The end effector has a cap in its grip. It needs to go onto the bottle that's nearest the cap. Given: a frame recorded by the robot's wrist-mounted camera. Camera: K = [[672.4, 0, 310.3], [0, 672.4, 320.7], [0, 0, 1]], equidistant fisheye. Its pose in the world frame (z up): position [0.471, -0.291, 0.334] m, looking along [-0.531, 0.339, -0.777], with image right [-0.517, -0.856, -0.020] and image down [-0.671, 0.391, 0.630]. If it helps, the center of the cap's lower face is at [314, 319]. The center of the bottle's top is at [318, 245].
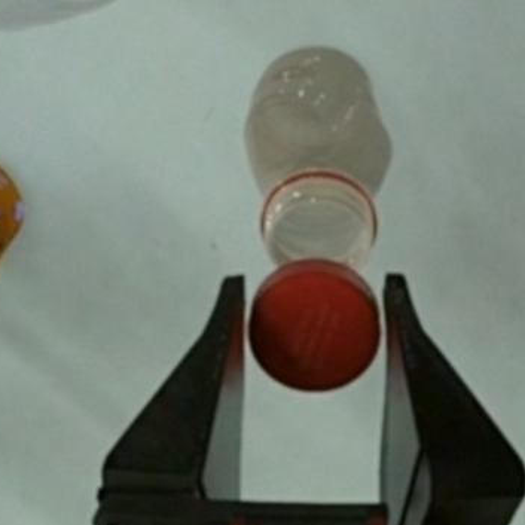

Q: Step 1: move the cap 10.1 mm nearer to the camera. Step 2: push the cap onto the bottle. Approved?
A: No. Tilt the cap's tail end 13° further from the camera, pivoting on its leading end. Then make that move, and push it straight on.
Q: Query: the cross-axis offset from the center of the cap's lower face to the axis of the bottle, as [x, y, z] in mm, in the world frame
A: [8.2, -5.9, 0.0]
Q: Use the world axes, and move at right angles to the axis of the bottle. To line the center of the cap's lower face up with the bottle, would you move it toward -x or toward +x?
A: +x
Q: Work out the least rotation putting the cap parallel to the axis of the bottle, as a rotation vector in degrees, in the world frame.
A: [-7, -12, 0]
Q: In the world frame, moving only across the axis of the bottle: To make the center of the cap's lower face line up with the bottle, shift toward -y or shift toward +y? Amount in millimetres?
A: 5.9 mm -y
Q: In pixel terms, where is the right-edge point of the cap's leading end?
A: [380, 321]
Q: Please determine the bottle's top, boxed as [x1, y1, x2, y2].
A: [266, 199, 370, 286]
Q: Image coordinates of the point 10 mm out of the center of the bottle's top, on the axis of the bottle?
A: [318, 262]
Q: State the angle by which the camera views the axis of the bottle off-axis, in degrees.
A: 33
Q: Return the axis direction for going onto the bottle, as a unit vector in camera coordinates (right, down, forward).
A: [0.02, -0.63, 0.78]
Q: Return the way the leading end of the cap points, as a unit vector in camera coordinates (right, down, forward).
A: [0.03, -0.43, 0.90]
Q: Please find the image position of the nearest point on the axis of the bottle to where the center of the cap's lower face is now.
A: [317, 293]
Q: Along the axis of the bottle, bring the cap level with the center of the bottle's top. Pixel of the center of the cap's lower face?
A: [316, 270]
